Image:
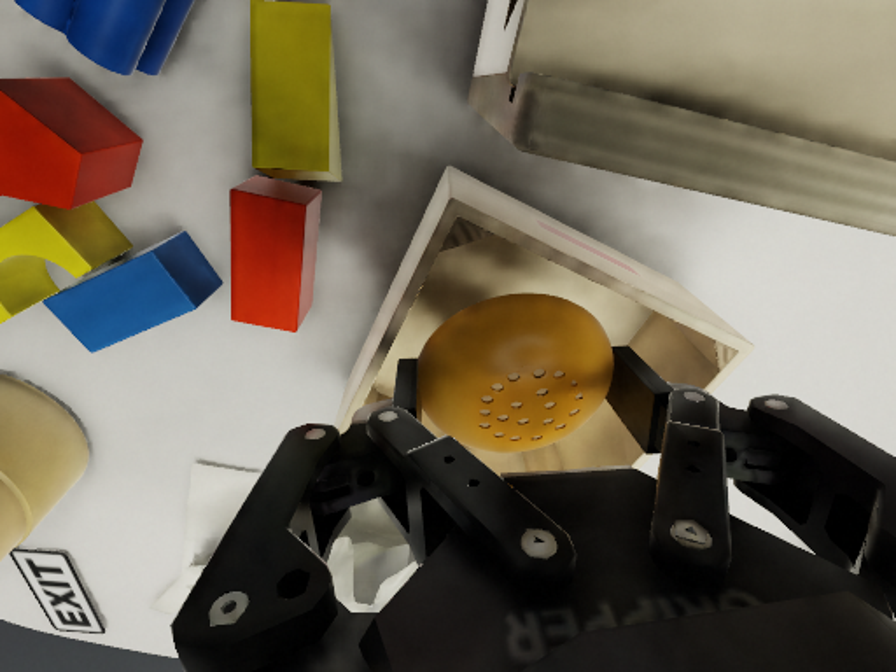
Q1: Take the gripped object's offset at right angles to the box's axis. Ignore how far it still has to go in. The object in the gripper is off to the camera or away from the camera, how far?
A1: To the camera, 25 mm.

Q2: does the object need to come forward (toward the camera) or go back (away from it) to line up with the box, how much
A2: back, 25 mm

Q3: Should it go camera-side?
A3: No.

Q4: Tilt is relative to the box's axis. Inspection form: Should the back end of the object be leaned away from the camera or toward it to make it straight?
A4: The back end should be leaned 10° toward the camera.

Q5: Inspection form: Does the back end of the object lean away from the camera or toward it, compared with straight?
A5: The back end leans 10° away from the camera.

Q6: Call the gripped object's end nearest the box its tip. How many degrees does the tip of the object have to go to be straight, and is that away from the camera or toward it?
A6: 10°, away from the camera
